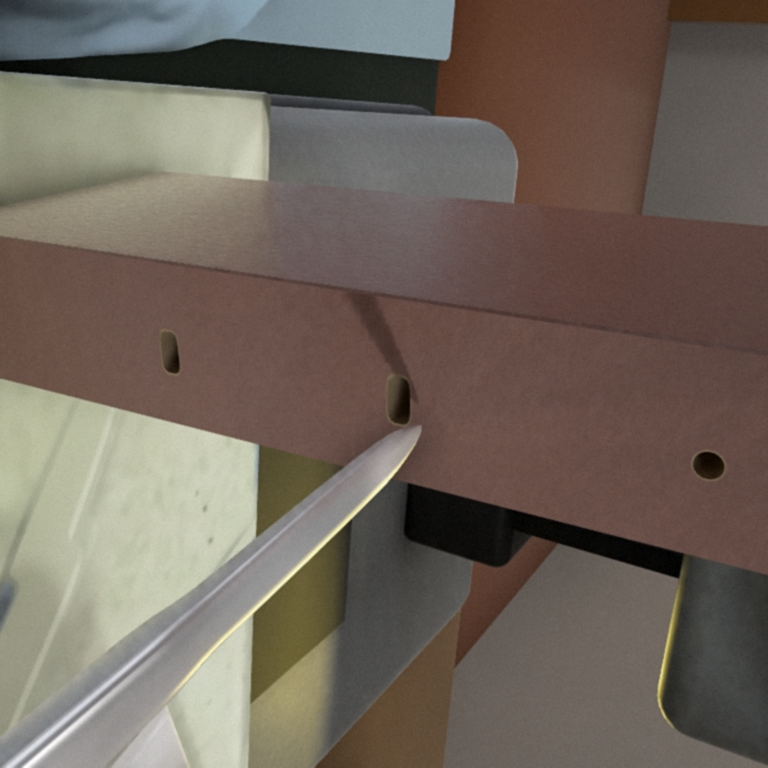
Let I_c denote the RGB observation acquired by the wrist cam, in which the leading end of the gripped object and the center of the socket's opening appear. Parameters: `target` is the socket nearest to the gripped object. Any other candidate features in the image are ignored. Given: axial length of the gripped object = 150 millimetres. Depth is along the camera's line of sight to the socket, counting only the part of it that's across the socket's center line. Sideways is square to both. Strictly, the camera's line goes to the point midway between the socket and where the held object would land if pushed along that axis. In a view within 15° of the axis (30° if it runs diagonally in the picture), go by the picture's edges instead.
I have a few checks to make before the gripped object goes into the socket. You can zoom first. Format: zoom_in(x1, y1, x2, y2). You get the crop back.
zoom_in(280, 320, 510, 550)
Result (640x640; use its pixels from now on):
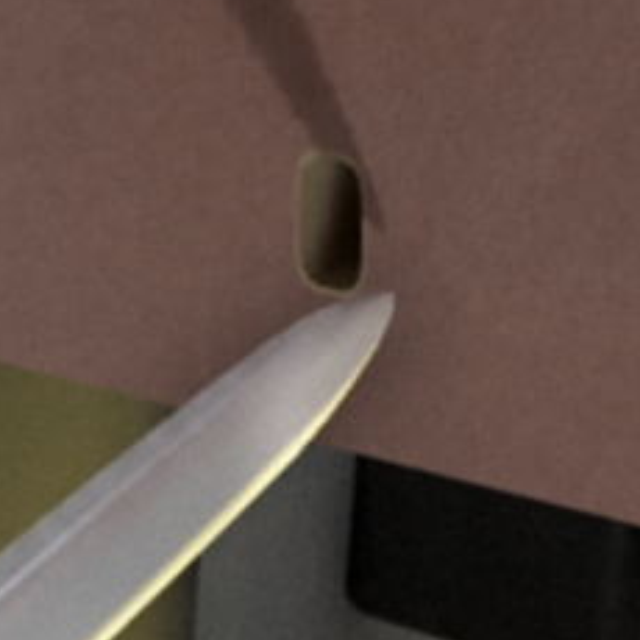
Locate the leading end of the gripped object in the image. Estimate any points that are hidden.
[391, 301]
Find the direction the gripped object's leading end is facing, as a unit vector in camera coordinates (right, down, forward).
[0.40, -0.28, 0.87]
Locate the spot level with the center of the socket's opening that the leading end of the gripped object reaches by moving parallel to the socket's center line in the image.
[415, 280]
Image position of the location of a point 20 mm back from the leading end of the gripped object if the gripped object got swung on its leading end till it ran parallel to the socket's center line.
[152, 501]
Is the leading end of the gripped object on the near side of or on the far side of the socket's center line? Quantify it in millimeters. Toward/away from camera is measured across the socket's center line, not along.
Near side, 1.8 mm
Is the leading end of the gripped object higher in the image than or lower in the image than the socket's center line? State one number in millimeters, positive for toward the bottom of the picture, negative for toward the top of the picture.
4.4
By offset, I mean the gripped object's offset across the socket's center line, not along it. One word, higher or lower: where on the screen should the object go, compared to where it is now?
higher
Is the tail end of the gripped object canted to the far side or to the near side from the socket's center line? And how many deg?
Near side, 7 degrees
